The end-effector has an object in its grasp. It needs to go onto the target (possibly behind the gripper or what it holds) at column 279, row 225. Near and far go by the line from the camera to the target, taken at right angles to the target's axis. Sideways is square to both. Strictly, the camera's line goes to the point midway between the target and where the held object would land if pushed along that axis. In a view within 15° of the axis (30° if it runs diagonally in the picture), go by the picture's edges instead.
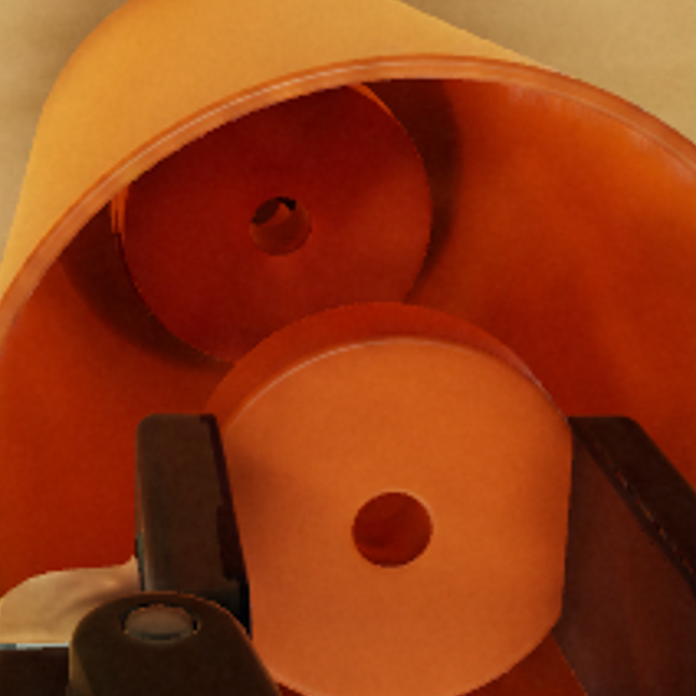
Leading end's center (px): (373, 482)
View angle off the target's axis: 23°
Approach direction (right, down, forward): [-0.08, -0.28, 0.96]
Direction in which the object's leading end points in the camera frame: [-0.03, -0.20, 0.98]
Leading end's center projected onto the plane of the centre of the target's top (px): (294, 304)
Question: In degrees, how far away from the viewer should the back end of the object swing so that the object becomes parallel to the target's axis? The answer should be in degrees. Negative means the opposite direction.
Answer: +5
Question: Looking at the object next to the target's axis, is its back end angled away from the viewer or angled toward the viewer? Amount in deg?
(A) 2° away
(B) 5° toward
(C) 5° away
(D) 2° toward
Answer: B
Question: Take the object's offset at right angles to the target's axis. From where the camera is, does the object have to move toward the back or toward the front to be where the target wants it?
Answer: front
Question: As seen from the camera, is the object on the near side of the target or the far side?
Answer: far
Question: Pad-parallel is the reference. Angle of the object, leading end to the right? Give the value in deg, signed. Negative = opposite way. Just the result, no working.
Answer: 0
